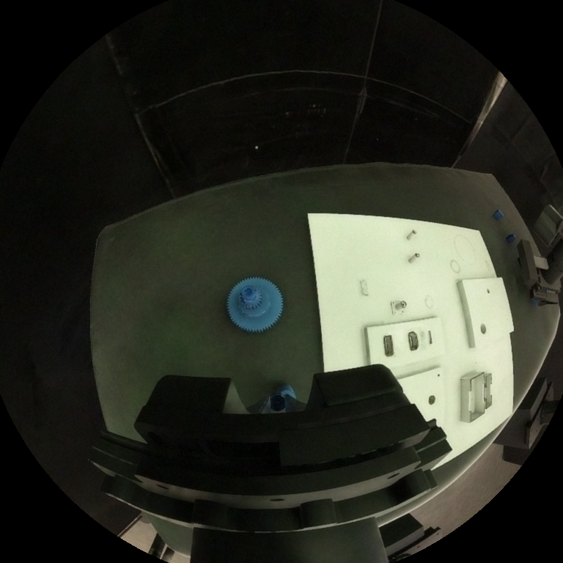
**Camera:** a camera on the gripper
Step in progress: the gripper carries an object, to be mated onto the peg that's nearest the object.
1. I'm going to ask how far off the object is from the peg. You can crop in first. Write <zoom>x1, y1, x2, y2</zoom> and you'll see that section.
<zoom>230, 340, 330, 440</zoom>
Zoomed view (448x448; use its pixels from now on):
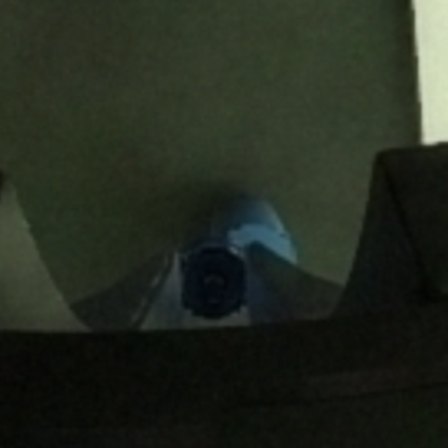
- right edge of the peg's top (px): [297, 263]

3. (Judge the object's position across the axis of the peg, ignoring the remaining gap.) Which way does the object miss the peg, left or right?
left
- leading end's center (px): [213, 271]

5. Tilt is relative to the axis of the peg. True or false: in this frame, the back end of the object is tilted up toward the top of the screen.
True

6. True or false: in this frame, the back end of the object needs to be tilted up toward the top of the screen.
False
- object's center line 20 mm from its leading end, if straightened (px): [214, 294]

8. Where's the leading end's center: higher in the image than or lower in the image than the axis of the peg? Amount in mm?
lower, 0.5 mm

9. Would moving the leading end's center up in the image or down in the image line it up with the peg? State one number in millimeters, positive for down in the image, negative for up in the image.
-0.5
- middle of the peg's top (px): [254, 264]

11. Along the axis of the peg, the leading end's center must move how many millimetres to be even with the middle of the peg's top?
Unclear when looking along the axis: roughly 0 to 13 mm. A look from the side would settle it.
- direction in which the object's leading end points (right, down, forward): [-0.02, 0.41, 0.91]
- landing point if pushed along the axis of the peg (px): [213, 266]
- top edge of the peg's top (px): [254, 223]
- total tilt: 3 degrees
